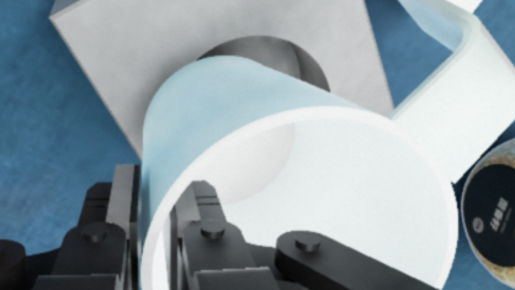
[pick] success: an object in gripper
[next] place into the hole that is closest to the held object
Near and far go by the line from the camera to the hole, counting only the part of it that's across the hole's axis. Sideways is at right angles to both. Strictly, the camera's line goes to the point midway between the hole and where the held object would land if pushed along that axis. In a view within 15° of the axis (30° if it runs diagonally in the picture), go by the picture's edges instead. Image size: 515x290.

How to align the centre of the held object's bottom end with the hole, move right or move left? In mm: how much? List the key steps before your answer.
Leading end at (221, 135), hole at (250, 121)
Gap along the axis ≈ 6.3 mm
Pushed straight in, it lands at (218, 129)
Its miss has a component of 31.5 px left
Scale that way ≈ 2.31 px/mm
Offset = 31.5 / 2.31 = 13.6 mm
So: 13.6 mm right
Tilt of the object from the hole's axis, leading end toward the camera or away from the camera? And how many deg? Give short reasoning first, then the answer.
If it were straight, the object would be seen about 28° from end-on
It's seen about 21° from end-on
Its back end leans 28 - 21 = 7° toward the camera, so its leading end points away from the camera
So: 7° away
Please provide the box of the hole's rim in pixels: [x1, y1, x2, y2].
[166, 35, 331, 195]
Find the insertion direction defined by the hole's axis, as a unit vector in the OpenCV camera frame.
[-0.19, -0.48, 0.86]
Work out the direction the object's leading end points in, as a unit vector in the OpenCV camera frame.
[-0.17, -0.38, 0.91]
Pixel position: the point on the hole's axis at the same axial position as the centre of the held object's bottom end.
(254, 127)
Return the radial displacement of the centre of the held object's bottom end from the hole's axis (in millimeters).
14.5
